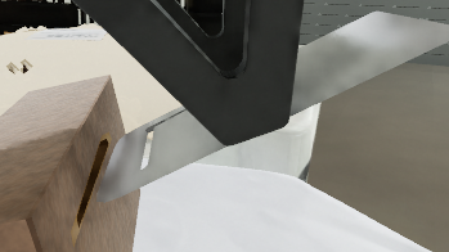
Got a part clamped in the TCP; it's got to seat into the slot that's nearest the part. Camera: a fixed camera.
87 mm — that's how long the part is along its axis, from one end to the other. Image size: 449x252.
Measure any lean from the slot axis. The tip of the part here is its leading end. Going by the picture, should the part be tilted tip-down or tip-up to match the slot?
tip-up

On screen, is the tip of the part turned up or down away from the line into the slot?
down

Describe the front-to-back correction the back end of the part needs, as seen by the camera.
Leaning away from the camera
